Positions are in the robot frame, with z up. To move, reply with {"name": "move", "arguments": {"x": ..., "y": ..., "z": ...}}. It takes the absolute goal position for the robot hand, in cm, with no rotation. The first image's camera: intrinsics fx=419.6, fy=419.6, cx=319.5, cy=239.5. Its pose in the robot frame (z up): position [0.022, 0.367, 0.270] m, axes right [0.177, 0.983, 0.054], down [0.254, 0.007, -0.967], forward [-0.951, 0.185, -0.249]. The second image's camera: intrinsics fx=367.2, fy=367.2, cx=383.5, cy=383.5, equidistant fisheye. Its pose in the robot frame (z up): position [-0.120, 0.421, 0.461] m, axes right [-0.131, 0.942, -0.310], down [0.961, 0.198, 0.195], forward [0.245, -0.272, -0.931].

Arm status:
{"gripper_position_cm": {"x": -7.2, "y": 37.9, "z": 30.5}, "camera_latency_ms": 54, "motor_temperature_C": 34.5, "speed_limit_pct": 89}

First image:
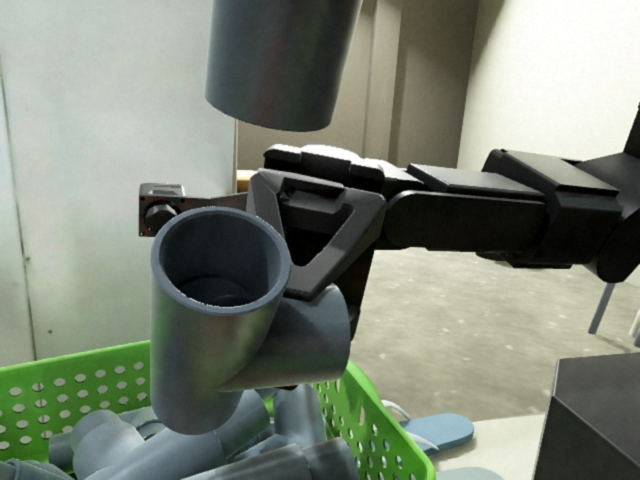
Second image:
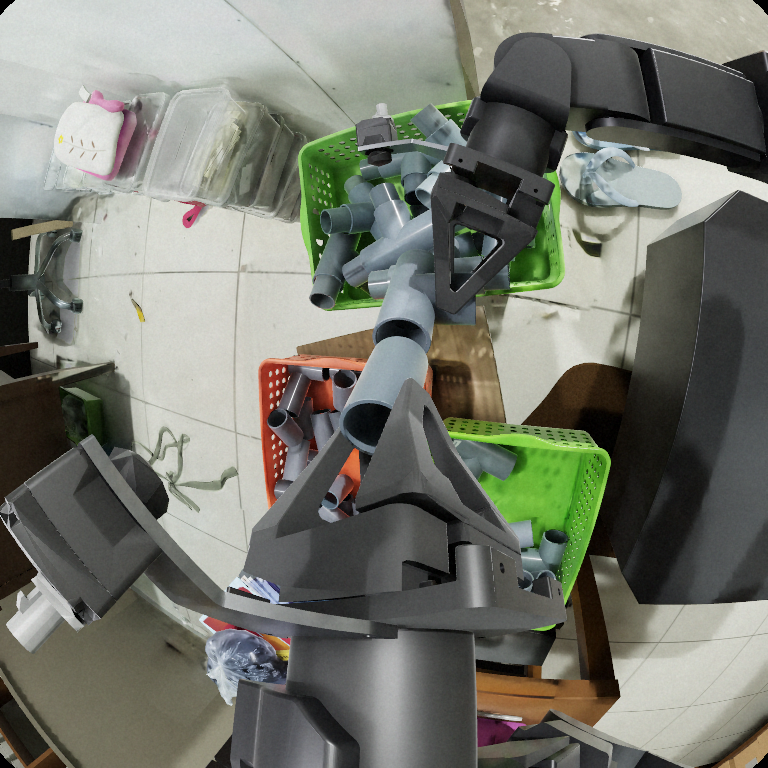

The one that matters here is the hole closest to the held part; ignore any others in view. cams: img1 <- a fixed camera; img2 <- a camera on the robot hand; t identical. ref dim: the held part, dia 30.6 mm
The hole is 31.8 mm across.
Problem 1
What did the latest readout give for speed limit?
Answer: 89%
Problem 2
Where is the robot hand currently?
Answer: {"x": -7.2, "y": 37.9, "z": 30.5}
